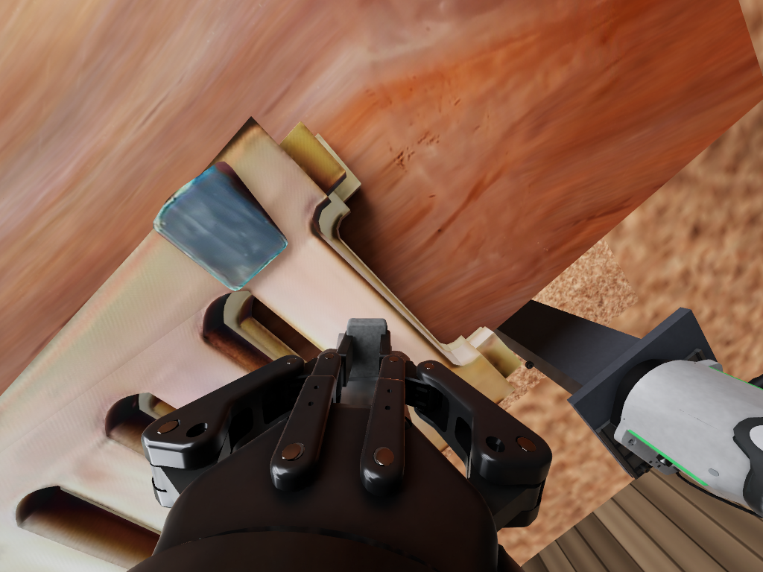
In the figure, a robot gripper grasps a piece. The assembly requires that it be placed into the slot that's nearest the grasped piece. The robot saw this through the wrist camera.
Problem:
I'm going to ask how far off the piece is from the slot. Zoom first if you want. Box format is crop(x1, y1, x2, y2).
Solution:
crop(310, 320, 410, 420)
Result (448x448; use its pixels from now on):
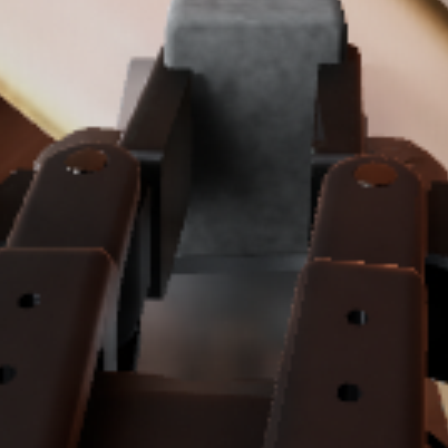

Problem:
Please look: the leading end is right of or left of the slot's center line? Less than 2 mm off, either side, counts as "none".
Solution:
none

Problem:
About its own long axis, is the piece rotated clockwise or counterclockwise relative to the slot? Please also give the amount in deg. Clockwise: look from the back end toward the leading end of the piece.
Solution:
Clockwise, 1.4 degrees

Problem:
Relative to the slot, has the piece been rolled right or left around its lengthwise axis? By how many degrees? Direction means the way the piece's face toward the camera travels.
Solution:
Left, 1.4 degrees

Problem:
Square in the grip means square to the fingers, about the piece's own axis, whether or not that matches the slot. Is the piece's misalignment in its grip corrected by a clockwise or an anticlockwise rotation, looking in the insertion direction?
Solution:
Clockwise

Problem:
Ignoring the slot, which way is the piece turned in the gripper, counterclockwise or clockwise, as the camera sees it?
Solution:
It's turned counterclockwise in the gripper.

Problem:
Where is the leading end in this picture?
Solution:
x=252, y=238

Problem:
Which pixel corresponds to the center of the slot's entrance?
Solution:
x=252, y=246

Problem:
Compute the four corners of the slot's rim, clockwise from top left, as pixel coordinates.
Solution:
x=165, y=225, x=335, y=219, x=345, y=268, x=160, y=275

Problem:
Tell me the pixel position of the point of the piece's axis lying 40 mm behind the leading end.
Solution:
x=256, y=13

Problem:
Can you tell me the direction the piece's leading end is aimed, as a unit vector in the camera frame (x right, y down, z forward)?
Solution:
[-0.03, 0.97, 0.23]

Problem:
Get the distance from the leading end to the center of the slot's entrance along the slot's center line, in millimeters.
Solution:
1.1 mm

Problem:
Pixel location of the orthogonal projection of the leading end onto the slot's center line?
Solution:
x=252, y=240

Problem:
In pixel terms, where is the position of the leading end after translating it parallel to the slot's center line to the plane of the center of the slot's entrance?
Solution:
x=252, y=244
